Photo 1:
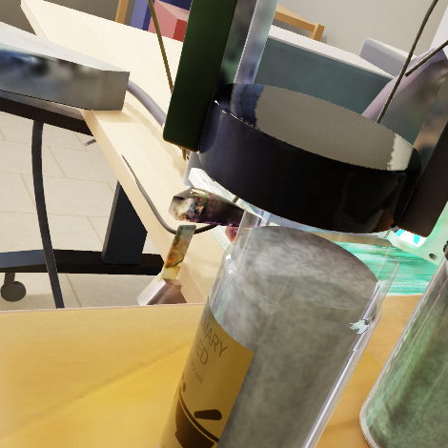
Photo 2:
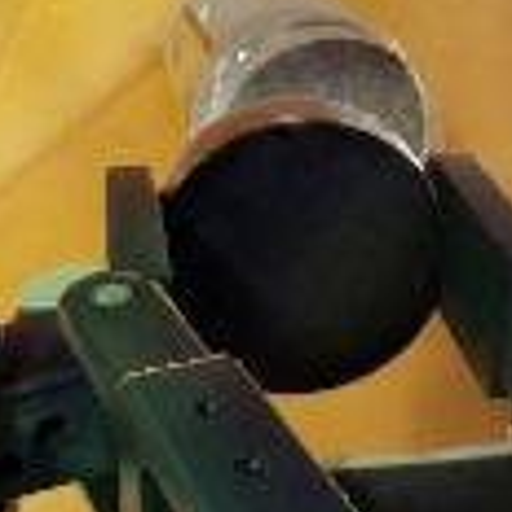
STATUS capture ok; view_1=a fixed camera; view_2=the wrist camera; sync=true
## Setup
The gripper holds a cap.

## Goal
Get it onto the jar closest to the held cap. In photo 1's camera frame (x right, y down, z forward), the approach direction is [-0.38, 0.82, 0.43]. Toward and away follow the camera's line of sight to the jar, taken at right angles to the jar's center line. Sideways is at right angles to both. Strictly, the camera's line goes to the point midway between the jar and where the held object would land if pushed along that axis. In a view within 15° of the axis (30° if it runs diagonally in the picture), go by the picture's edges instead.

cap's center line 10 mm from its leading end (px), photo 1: [318, 137]
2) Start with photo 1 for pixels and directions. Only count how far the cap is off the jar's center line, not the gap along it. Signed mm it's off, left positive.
8.8 mm
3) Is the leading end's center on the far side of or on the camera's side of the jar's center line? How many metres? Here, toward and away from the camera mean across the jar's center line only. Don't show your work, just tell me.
camera's side, 0.0089 m
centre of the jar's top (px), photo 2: [322, 138]
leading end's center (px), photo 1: [304, 181]
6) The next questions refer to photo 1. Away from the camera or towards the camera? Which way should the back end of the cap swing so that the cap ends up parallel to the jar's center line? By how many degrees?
away, 2 deg
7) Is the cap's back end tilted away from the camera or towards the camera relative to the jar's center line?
towards
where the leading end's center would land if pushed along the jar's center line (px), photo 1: [271, 265]
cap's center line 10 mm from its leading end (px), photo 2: [300, 259]
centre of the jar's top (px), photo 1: [312, 264]
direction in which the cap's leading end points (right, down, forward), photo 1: [-0.32, 0.83, 0.46]
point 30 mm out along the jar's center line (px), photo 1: [359, 152]
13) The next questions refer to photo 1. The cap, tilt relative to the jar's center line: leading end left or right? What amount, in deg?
right, 3 deg
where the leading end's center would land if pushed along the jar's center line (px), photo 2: [269, 186]
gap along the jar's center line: 0.0218 m
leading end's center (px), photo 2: [292, 232]
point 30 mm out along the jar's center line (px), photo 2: [365, 197]
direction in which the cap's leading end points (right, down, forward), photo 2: [0.01, -0.35, 0.94]
